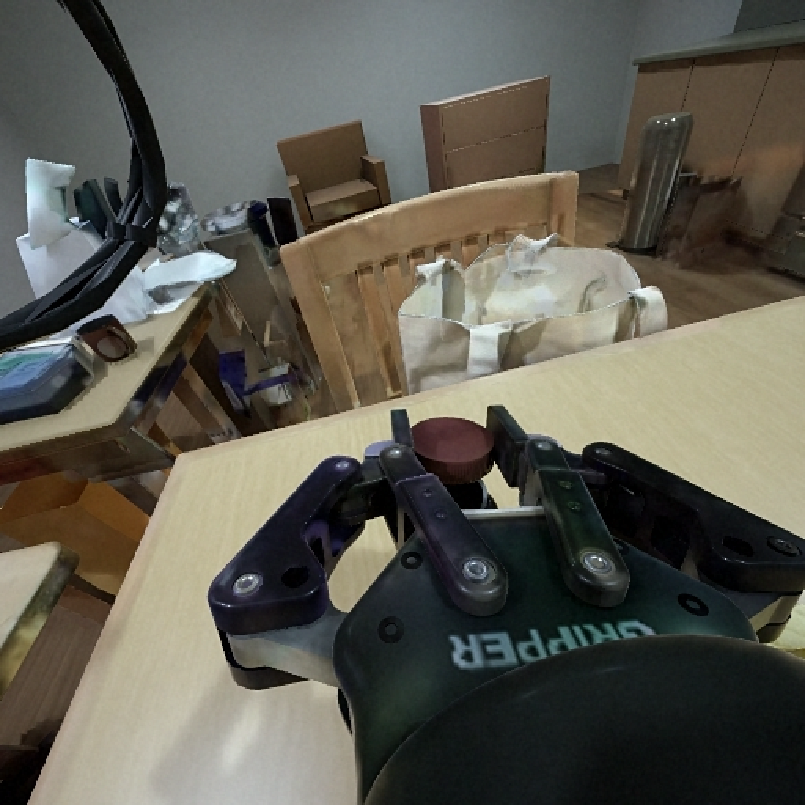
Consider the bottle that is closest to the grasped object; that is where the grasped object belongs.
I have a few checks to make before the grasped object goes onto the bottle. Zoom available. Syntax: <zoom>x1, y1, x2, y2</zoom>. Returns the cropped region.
<zoom>350, 380, 540, 570</zoom>
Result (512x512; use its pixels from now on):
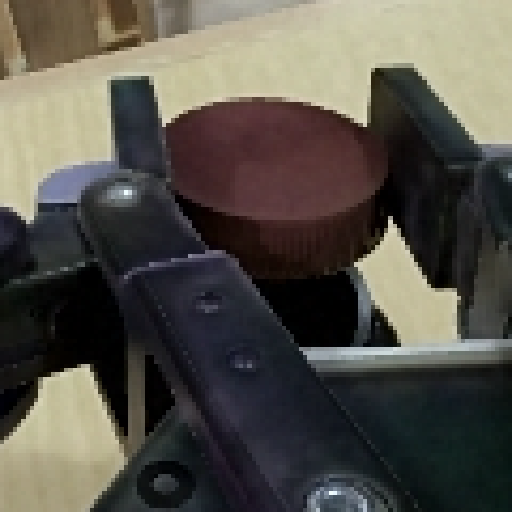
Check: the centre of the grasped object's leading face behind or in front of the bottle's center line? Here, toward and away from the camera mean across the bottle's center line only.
Behind
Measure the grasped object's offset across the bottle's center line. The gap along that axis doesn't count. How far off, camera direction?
6.3 mm too far from the camera.
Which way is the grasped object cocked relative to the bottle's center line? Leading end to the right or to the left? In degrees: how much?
10 deg left
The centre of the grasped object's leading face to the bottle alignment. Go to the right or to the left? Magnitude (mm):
1.6 mm left
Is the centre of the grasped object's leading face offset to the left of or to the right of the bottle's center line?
Right
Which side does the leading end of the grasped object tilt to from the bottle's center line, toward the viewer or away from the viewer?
Toward
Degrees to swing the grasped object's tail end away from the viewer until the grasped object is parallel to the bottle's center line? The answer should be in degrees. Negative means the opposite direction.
-16
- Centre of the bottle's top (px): (274, 305)
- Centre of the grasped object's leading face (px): (266, 204)
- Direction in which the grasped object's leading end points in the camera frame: [0.01, 0.90, 0.43]
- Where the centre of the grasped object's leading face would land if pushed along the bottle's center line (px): (277, 276)
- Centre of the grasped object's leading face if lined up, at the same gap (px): (261, 234)
